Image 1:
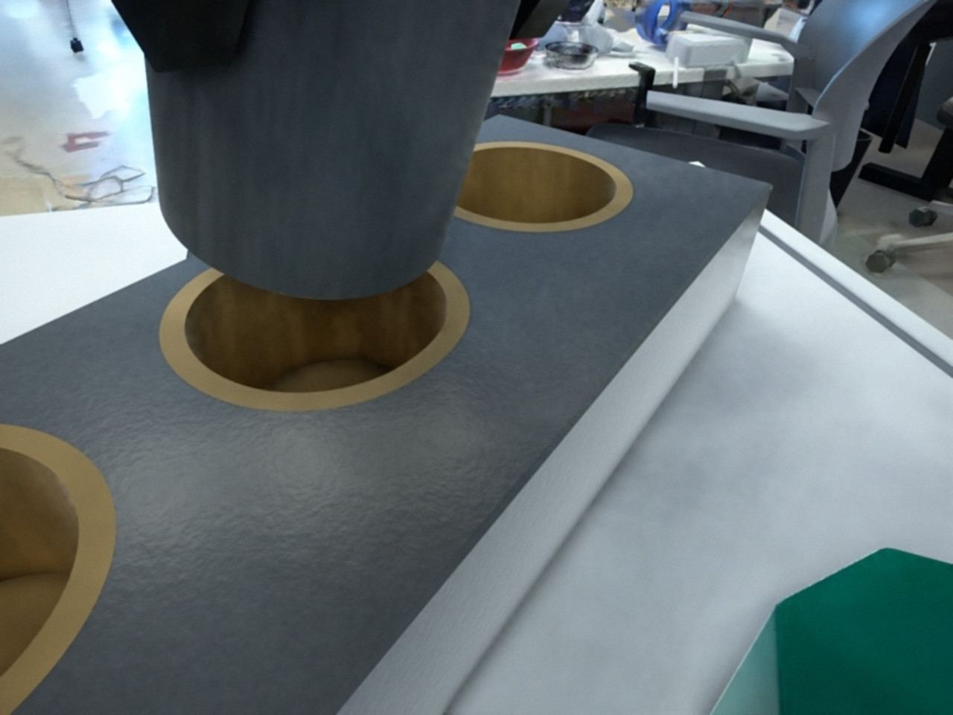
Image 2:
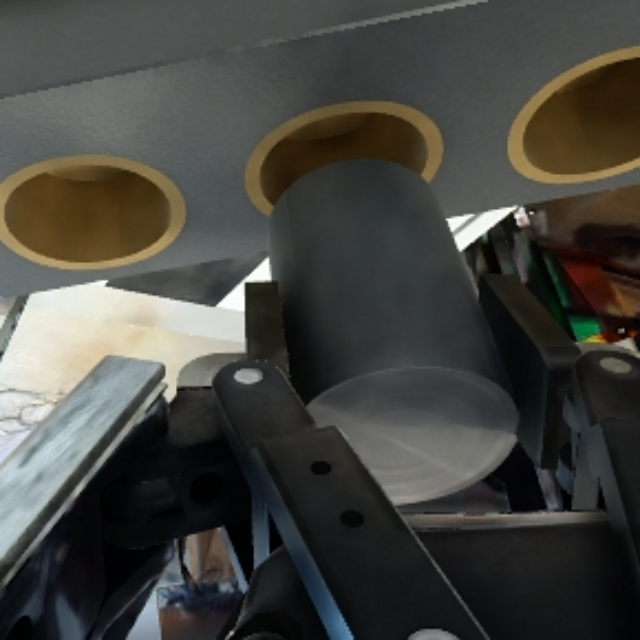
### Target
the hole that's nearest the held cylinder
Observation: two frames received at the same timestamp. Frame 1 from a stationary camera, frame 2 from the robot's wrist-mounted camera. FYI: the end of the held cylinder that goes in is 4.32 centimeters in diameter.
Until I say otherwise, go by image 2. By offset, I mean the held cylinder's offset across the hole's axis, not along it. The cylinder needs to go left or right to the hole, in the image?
Right
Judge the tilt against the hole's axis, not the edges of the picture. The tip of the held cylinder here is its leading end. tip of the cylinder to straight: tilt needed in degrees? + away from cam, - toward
-16°
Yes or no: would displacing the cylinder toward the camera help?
No
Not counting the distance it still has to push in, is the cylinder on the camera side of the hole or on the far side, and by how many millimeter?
On the camera side, 0.6 mm.
